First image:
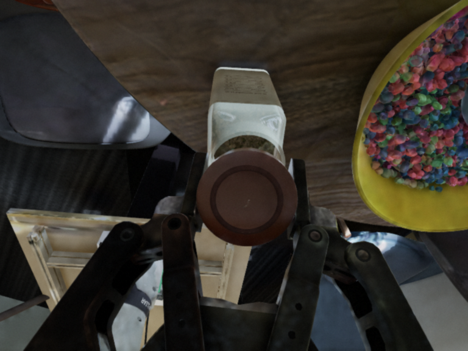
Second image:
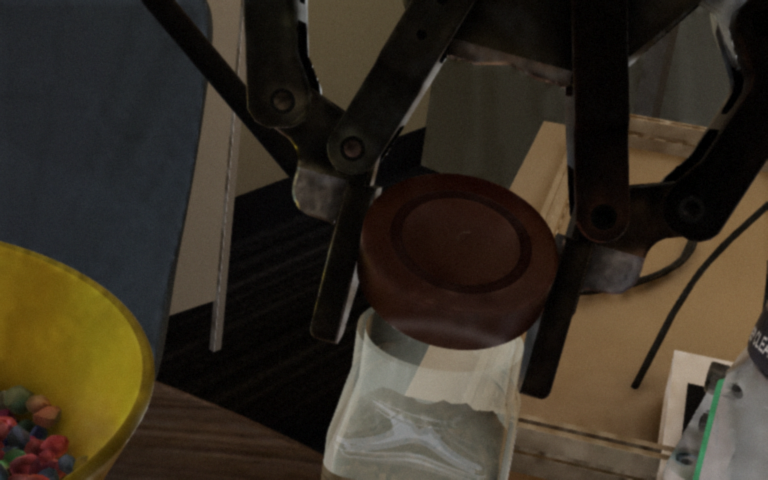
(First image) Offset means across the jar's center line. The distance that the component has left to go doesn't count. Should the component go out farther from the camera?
No
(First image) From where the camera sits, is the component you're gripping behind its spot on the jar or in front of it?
Behind
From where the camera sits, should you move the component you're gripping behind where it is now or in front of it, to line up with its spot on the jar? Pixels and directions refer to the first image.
In front
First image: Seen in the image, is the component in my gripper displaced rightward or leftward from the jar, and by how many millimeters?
Leftward, 1.1 mm
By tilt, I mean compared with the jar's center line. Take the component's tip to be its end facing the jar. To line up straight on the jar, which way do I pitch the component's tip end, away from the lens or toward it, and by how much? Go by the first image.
Toward the lens, 23°
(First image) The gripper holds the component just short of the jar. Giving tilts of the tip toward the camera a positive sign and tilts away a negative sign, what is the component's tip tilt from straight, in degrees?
-23°
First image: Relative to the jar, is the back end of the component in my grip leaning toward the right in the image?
No
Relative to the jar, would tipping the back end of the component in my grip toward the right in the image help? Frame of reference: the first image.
Yes
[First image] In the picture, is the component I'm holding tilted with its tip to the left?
No
